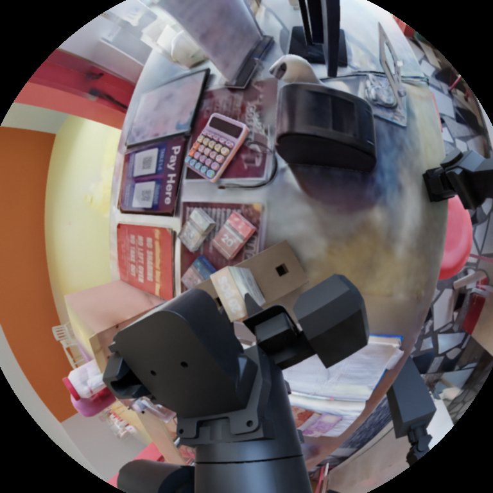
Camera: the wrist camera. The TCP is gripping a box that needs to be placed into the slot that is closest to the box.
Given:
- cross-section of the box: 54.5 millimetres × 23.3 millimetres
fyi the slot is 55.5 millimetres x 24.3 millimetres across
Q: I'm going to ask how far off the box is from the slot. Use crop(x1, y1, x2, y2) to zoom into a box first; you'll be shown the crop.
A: crop(200, 230, 300, 330)
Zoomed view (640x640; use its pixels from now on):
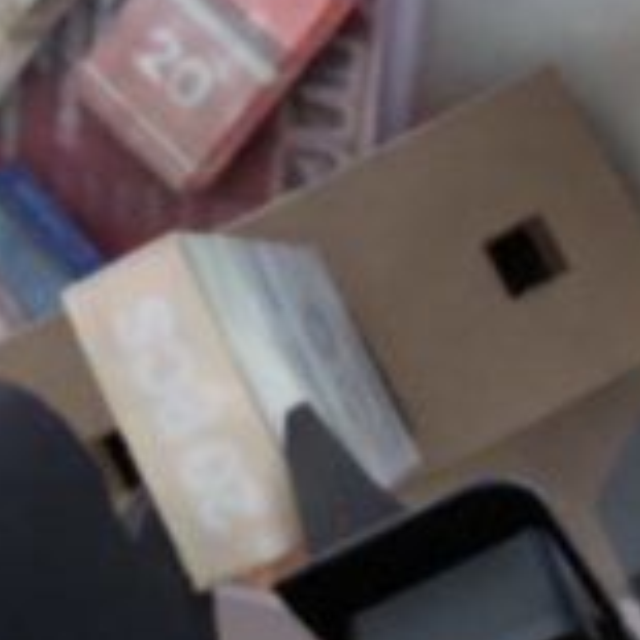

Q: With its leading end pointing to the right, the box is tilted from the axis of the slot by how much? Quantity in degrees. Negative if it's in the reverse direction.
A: 13

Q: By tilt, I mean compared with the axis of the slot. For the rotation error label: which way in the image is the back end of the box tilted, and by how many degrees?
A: Left, 13°

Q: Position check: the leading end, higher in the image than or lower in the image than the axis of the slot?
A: Lower

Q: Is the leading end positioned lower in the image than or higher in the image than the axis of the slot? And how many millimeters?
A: 3.6 mm lower

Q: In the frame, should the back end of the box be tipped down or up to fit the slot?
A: up
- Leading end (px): (324, 376)
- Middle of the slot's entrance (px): (324, 360)
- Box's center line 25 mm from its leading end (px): (292, 385)
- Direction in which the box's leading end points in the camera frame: [0.28, 0.14, 0.95]
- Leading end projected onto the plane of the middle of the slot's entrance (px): (327, 375)
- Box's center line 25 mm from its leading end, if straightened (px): (320, 376)
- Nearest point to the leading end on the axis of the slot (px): (320, 360)
